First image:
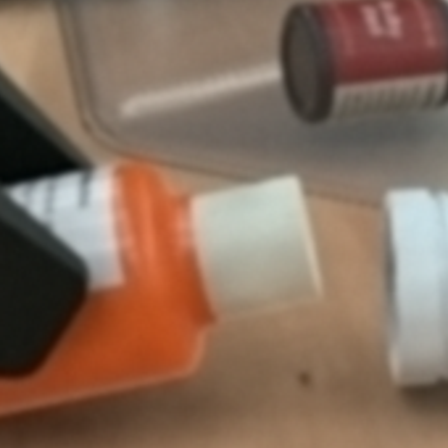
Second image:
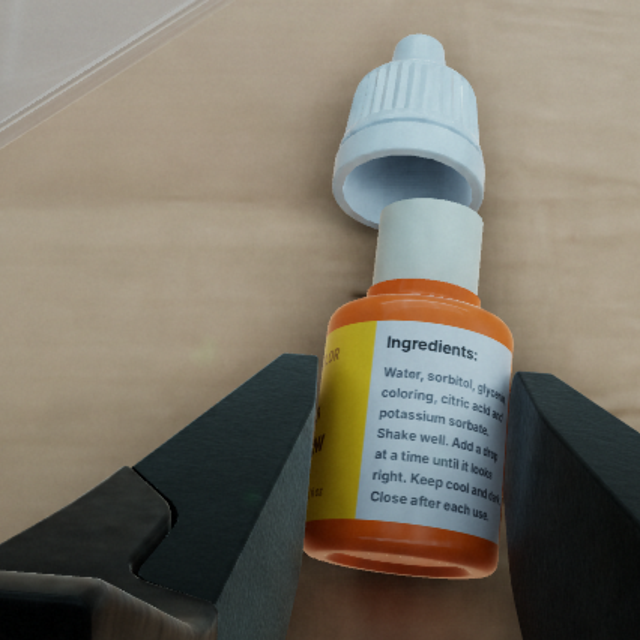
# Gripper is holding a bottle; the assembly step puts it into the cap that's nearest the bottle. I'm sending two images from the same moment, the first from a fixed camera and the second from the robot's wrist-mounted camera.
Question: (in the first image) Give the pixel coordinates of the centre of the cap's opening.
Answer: (390, 288)
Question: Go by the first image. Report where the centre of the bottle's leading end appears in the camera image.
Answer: (308, 237)
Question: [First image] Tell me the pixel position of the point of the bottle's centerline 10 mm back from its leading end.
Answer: (194, 261)
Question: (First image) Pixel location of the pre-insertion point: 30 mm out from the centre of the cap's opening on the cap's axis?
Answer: (52, 304)
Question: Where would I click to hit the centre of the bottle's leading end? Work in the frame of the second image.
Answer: (431, 220)
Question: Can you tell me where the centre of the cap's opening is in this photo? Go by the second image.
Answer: (407, 194)
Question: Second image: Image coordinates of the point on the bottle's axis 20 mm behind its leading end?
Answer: (413, 403)
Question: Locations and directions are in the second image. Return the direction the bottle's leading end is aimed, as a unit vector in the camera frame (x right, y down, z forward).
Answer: [0.12, -0.94, 0.31]
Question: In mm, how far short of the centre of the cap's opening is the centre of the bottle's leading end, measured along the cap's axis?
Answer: 7.1 mm
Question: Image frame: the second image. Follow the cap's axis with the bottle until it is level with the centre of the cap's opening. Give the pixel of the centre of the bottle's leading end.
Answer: (435, 165)
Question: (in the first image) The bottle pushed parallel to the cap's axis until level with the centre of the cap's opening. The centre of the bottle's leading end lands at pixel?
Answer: (391, 233)
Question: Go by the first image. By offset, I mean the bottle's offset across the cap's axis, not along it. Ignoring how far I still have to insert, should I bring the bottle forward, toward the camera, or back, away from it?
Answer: I should bring it back.
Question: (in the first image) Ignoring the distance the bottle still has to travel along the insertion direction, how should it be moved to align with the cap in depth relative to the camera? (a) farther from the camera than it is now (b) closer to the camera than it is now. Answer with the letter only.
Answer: a
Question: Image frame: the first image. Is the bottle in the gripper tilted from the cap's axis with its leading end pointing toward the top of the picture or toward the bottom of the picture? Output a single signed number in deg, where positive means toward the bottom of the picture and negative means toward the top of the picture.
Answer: -9
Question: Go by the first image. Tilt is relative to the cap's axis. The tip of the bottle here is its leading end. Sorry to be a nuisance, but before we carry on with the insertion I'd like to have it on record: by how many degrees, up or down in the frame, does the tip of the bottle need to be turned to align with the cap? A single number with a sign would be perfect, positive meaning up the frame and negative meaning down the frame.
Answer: -9°
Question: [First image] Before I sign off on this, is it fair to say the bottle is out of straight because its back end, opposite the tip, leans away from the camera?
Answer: Yes
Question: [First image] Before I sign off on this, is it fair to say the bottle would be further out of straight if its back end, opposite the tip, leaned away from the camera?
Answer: Yes
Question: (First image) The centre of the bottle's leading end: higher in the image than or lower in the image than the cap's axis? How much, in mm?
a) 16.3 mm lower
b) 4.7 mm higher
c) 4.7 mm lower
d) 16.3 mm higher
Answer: b
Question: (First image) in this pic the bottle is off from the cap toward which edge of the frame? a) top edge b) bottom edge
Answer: a
